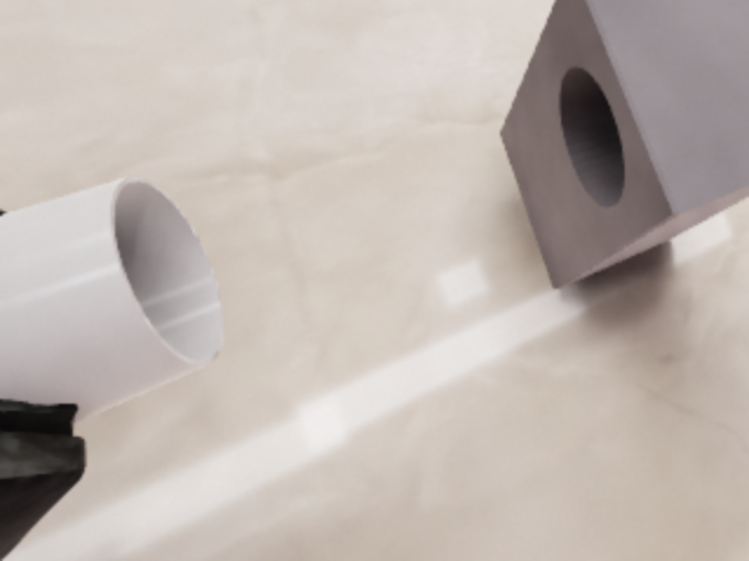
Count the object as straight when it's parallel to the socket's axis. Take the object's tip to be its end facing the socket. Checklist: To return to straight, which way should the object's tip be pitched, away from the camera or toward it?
The tip should be pitched 6° away from the camera.
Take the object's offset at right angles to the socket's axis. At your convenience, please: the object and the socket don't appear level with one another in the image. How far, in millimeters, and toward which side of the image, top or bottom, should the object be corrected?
Toward the top, 1.5 mm
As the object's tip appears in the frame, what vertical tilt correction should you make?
Tip tilted down
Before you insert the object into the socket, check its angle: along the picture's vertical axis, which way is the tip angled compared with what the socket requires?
Up
